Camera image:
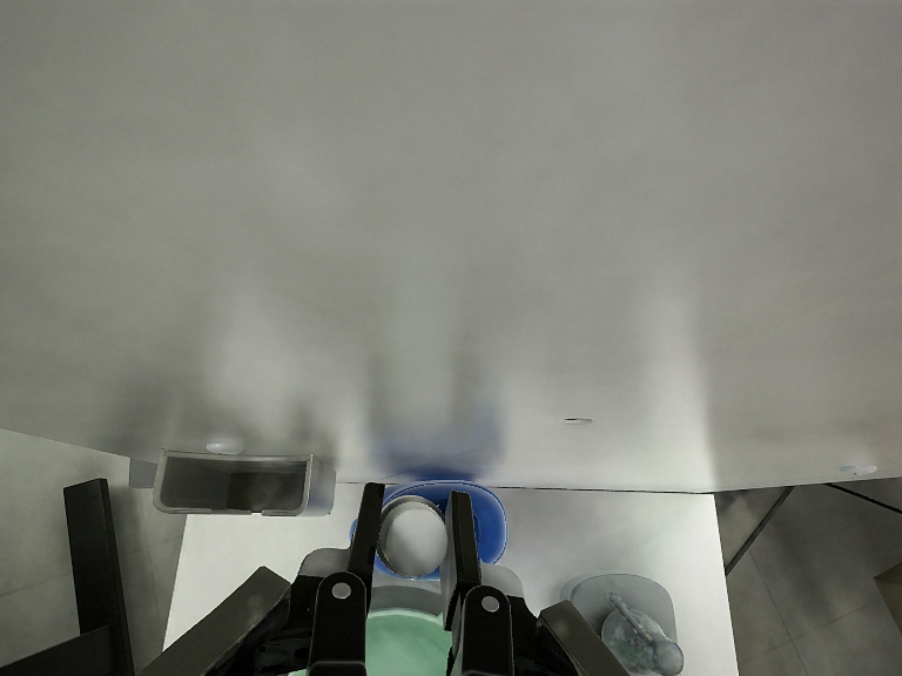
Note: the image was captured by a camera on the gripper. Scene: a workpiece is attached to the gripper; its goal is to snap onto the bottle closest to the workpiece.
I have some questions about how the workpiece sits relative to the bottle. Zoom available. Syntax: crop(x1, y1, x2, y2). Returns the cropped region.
crop(280, 426, 530, 676)
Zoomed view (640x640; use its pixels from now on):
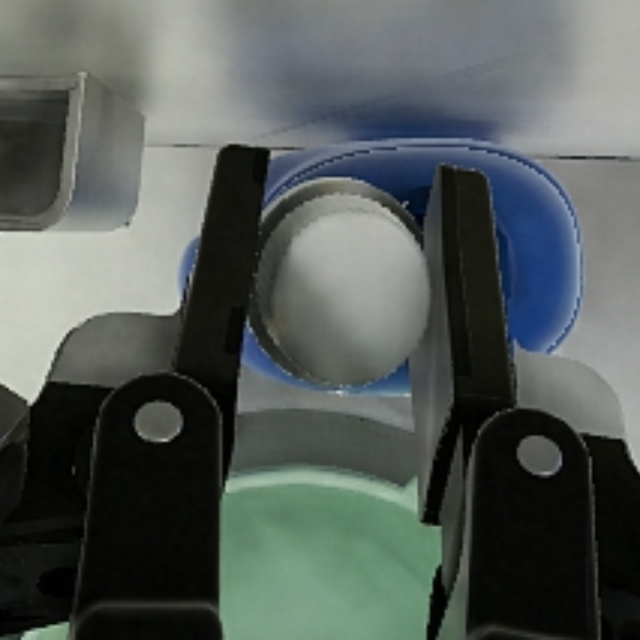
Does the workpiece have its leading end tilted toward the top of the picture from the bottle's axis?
yes
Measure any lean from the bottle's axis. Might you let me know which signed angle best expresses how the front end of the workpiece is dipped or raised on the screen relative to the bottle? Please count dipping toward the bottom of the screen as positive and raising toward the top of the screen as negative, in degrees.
-3°
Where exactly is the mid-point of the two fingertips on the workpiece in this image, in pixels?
(344, 218)
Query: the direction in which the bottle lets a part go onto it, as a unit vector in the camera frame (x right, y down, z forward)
[-0.10, 0.33, 0.94]
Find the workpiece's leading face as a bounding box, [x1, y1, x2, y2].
[239, 177, 425, 378]
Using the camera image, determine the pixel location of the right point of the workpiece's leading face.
(426, 275)
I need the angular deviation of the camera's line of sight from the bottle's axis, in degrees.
6
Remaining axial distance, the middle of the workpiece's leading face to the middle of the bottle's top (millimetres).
Can't tell exactly from nearly end-on: probably 0 to 14 mm. A look from the side would help.
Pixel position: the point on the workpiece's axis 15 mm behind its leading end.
(342, 286)
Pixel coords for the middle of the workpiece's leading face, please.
(332, 276)
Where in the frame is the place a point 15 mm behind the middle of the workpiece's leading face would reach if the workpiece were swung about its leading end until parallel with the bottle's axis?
(335, 279)
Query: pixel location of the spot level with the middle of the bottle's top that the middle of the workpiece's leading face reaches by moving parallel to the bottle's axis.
(332, 275)
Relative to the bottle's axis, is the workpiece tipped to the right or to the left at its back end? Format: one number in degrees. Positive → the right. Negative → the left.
4
